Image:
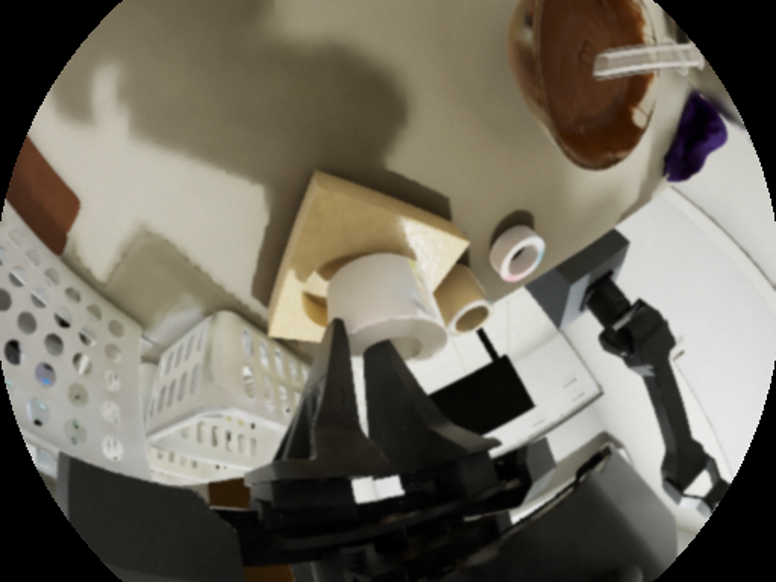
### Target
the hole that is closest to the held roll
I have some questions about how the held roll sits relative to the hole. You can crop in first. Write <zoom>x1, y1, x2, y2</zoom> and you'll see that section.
<zoom>220, 120, 460, 360</zoom>
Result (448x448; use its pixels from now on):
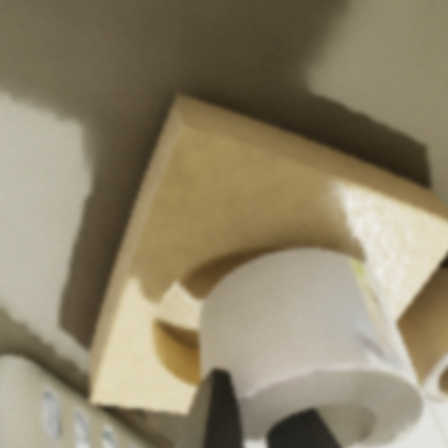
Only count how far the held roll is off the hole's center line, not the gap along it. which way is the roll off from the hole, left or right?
right
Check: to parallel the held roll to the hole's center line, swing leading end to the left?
yes
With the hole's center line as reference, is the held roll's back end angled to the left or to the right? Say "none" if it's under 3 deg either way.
left
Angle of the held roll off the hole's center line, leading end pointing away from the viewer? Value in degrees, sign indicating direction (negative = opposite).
-2.2
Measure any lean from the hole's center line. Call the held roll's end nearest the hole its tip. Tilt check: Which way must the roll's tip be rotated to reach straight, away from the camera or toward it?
The tip must be rotated 2.2° away from the camera.
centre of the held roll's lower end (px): (292, 320)
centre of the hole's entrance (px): (250, 328)
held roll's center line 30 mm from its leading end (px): (310, 399)
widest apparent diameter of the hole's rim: 198 px
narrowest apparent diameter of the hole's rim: 138 px
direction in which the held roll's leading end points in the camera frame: [-0.19, -0.74, 0.65]
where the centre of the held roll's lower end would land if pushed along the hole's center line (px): (290, 313)
